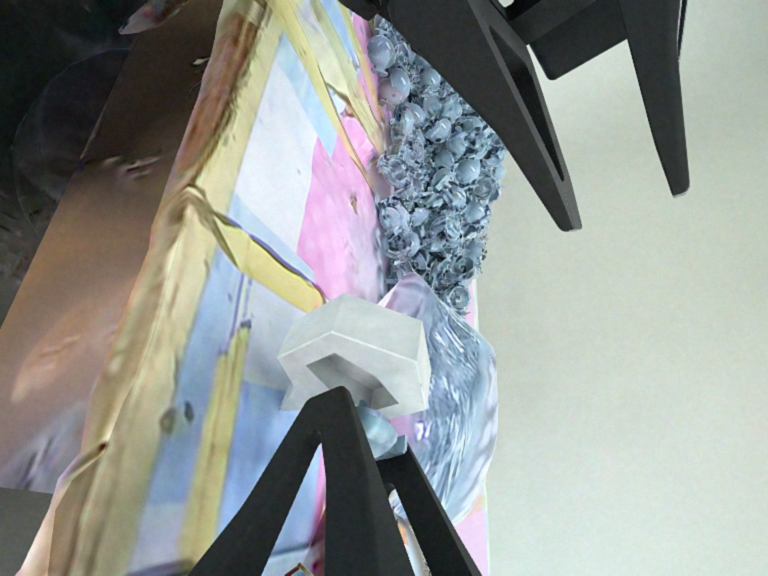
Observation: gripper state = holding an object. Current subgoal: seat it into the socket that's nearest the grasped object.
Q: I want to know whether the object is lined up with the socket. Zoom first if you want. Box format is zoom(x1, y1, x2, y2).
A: zoom(300, 280, 500, 480)
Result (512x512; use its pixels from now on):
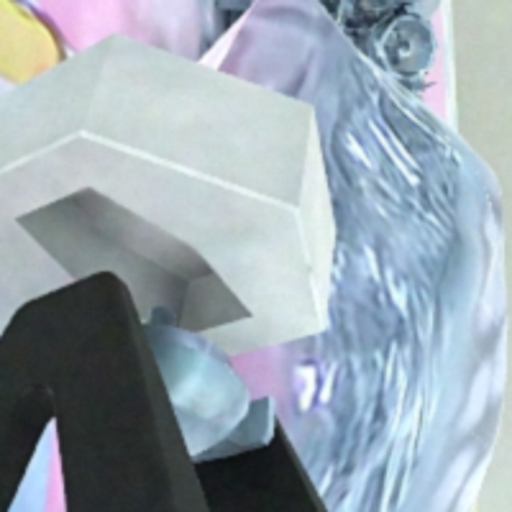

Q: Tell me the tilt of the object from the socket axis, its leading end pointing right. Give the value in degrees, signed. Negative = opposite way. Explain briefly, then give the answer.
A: Leading end at (162, 313)
10 mm back along its center line: (153, 383)
If it were straight, that would be at (145, 383)
The difference has a component of 7.2 px right
At about 7.83 px/mm, that's 7.2 / 7.83 = 0.9 mm
Its back end leans asin(0.9 / 10) = 5° that way, so its leading end points left
So: -5

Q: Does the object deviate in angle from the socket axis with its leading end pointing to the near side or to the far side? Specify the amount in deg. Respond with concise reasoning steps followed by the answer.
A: Leading end at (162, 313)
10 mm back along its center line: (153, 383)
If it were straight, that would be at (145, 383)
The difference has a component of 1.3 px to the near side
At about 3.56 px/mm, that's 1.3 / 3.56 = 0.4 mm
Its back end leans asin(0.4 / 10) = 2° that way, so its leading end points to the far side
So: 2° to the far side
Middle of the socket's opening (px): (136, 268)
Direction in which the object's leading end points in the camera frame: [0.08, -0.67, 0.74]
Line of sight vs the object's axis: 59°
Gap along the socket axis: 7.3 mm
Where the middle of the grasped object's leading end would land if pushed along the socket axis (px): (173, 267)
